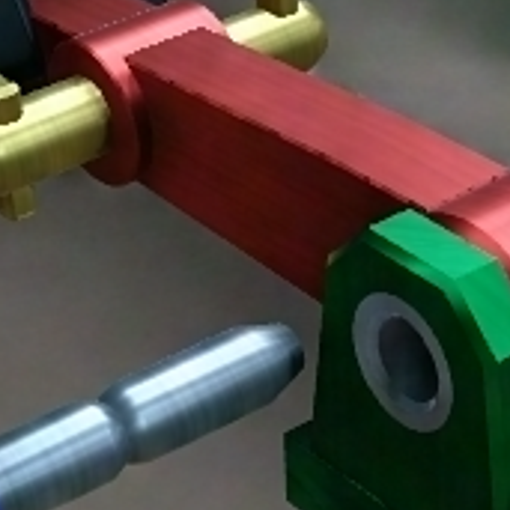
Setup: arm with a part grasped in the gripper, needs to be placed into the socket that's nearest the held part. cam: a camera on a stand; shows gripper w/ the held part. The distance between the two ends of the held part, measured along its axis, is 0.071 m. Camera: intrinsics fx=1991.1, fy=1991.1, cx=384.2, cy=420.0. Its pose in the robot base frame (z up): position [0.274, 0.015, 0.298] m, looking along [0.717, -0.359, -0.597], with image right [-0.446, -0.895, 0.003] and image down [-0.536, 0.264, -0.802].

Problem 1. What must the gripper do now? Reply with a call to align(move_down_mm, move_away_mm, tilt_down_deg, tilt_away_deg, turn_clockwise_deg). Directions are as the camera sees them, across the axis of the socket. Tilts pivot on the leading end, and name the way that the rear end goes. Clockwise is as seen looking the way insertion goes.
align(5.2, -10.3, 0, 1, 0)
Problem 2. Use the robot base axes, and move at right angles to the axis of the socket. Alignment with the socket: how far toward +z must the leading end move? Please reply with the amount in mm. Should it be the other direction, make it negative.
3
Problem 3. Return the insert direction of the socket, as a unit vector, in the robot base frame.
[0.25, -0.97, 0.01]
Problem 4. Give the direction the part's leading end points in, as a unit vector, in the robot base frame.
[0.26, -0.97, -0.01]
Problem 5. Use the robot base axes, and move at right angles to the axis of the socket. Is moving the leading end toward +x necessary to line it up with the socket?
No
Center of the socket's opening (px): [402, 362]
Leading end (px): [288, 348]
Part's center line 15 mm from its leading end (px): [141, 418]
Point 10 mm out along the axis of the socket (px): [306, 411]
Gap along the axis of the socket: 3 mm
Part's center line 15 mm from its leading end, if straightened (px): [141, 419]
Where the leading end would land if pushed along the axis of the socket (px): [315, 335]
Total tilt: 1°
